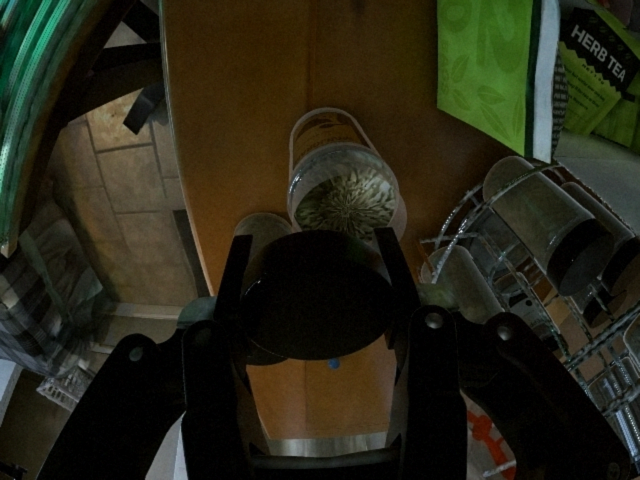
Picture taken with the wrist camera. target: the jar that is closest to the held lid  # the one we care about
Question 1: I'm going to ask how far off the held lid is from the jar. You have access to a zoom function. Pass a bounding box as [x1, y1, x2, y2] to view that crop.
[180, 90, 490, 400]
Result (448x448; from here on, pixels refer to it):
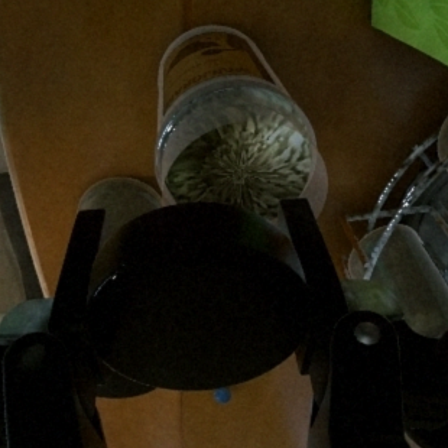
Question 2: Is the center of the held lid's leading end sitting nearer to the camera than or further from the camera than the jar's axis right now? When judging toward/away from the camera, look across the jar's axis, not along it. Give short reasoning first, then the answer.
Leading end at (196, 288), jar at (240, 173)
Gap along the axis ≈ 30.0 mm
Pushed straight on, it lands at (189, 204)
Its miss has a component of 21.9 px further from the camera
Scale that way ≈ 3.17 px/mm
Offset = 21.9 / 3.17 = 6.9 mm
Final answer: further
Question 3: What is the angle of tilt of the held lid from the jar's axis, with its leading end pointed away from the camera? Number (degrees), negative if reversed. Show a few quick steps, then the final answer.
If it were straight, the held lid would be seen about 47° from end-on
It's seen about 46° from end-on
Its rear end leans 47 - 46 = 1° nearer to the camera, so its leading end points further from the camera
Final answer: 1
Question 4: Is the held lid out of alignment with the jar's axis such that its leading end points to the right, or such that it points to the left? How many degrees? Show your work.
Leading end at (196, 288)
10 mm back along its center line: (199, 324)
If it were straight, that would be at (199, 325)
The difference has a component of 0.2 px to the right
At about 5.11 px/mm, that's 0.2 / 5.11 = 0.0 mm
Its rear end leans asin(0.0 / 10) = 0° that way
Final answer: 0 deg
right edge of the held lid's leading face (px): (299, 269)
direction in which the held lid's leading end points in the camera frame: [-0.07, -0.59, 0.80]
